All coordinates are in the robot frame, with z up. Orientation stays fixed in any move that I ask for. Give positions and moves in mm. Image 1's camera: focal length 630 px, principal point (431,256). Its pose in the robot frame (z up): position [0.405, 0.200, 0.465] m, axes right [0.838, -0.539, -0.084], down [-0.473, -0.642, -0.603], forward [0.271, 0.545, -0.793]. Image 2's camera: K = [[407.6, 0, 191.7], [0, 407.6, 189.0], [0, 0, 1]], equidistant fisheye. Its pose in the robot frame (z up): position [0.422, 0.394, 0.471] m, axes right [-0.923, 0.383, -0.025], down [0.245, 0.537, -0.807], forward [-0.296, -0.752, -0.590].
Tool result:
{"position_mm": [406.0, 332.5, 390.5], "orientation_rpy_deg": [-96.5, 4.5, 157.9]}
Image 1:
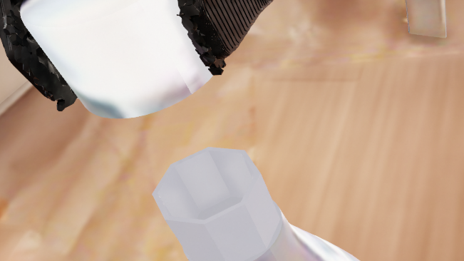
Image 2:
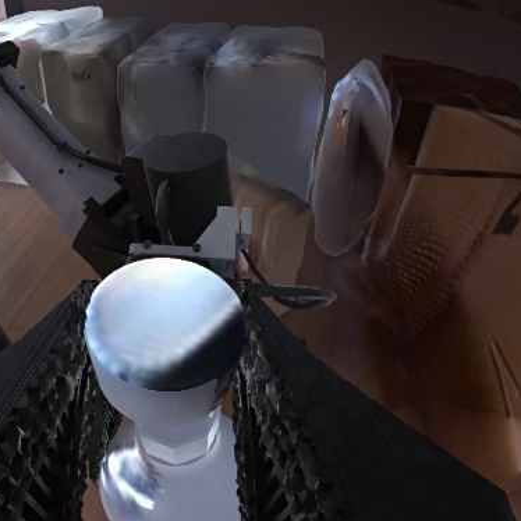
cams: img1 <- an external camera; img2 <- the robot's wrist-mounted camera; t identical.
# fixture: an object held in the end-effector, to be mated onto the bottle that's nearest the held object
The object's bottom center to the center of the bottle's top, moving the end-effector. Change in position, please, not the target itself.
[-1.2, -3.0, -34.0]
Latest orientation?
[-96.5, 4.5, 157.9]
